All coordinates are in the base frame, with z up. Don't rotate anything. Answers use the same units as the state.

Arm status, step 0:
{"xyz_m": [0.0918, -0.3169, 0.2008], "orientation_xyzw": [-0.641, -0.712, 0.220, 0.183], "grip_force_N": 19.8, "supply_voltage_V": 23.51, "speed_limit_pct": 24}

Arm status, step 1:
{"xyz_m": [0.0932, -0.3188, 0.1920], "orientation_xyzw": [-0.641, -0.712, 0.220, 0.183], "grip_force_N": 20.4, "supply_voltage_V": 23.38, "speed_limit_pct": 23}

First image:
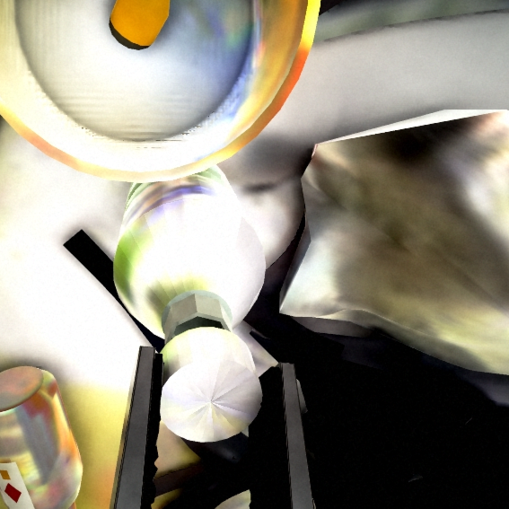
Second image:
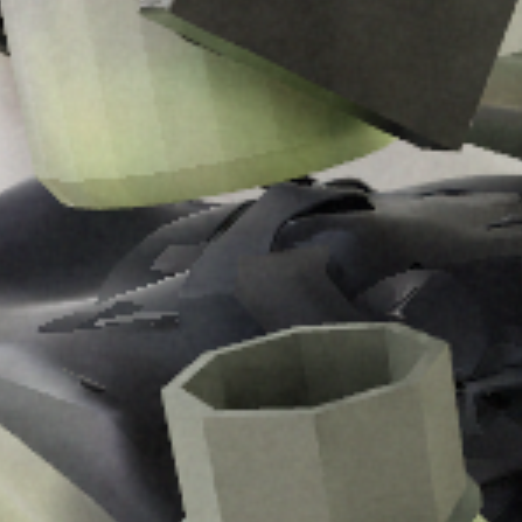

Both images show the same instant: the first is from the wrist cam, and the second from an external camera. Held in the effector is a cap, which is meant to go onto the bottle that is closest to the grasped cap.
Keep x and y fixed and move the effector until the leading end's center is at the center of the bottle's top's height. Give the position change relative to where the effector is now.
[0.0000, 0.0000, -0.0178]
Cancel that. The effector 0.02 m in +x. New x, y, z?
[0.1132, -0.3188, 0.1920]
